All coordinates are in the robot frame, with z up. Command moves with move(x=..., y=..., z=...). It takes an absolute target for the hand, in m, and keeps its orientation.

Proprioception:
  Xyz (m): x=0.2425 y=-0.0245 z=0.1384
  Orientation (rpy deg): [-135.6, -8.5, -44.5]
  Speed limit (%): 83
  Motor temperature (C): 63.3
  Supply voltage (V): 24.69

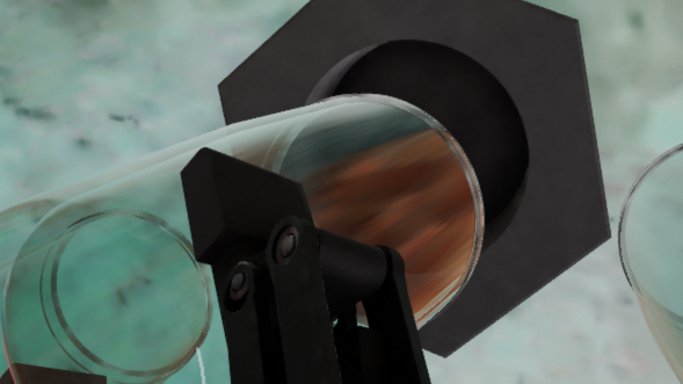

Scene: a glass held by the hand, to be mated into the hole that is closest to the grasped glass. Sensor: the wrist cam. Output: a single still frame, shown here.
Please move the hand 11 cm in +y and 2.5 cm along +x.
move(x=0.2675, y=0.0855, z=0.1384)
